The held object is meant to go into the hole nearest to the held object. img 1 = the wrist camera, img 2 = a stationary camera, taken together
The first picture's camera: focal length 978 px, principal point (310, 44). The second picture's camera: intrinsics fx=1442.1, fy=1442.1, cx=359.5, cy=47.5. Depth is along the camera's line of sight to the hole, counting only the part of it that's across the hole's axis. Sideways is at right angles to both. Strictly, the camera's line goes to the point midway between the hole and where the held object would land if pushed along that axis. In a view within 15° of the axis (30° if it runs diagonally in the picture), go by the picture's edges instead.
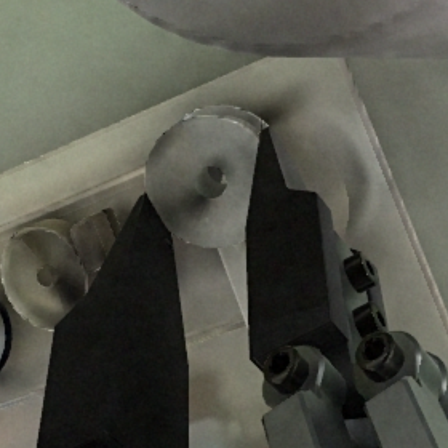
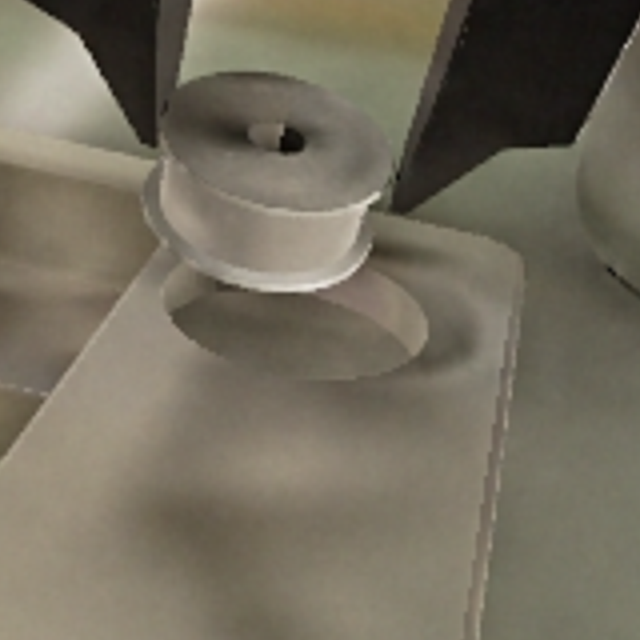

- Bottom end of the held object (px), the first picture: (223, 167)
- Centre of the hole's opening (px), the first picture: (282, 205)
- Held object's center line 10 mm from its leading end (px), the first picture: (211, 181)
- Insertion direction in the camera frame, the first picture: [0.31, -0.01, 0.95]
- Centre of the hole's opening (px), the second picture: (295, 306)
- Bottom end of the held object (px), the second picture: (257, 215)
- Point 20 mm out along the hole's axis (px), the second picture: (327, 127)
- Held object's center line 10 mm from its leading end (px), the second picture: (276, 141)
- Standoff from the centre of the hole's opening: 4 mm
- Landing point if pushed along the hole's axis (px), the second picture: (252, 246)
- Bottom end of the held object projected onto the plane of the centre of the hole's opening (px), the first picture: (230, 165)
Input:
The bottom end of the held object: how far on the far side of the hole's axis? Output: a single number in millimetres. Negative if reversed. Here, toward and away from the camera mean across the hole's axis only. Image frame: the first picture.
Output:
7
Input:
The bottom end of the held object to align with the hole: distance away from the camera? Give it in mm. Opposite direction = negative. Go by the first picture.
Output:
-7
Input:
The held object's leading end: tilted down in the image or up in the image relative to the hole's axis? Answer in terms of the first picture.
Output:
Up
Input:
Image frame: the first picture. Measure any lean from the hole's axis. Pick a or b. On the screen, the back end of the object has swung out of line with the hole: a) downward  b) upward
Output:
a
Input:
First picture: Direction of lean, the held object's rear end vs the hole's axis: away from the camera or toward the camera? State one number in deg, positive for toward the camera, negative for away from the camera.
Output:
6
